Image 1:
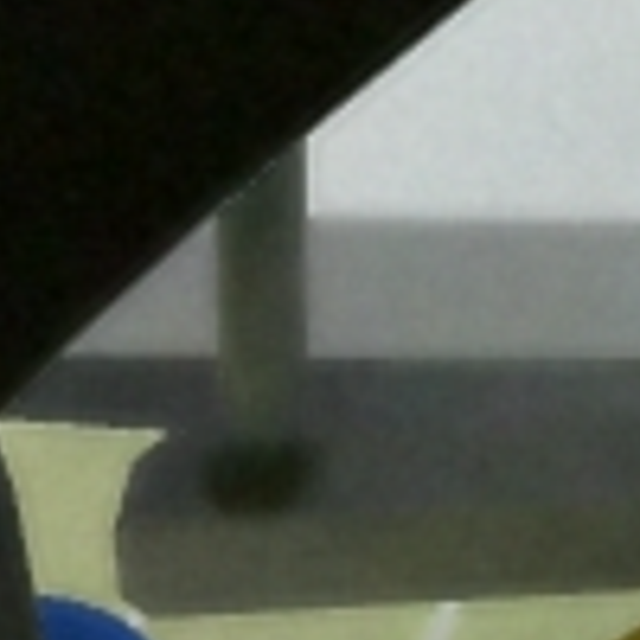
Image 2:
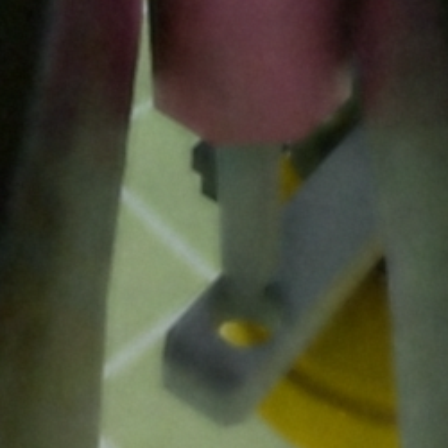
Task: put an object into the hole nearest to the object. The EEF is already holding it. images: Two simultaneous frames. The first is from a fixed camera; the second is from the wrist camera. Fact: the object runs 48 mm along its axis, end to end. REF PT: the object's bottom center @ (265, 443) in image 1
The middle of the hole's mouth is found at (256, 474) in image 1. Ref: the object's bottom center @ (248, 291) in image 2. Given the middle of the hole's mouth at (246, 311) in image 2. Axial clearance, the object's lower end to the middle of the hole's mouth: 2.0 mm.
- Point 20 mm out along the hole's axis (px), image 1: (241, 189)
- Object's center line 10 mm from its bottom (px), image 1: (262, 296)
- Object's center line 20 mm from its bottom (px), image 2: (248, 133)
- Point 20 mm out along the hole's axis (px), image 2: (260, 167)
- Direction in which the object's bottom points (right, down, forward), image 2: [-0.04, 0.77, 0.64]
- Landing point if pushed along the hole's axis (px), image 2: (247, 304)
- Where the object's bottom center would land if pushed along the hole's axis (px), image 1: (266, 470)
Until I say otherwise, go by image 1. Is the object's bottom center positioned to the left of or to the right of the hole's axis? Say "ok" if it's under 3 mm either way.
ok
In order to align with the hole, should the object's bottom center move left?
Yes
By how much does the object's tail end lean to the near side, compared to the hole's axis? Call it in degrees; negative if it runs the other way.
-5
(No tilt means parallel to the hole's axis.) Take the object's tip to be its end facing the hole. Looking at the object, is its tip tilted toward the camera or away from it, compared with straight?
toward
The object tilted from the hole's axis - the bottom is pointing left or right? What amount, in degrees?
2° left
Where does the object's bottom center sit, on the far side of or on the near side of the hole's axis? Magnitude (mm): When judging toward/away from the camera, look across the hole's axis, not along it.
0.3 mm to the far side
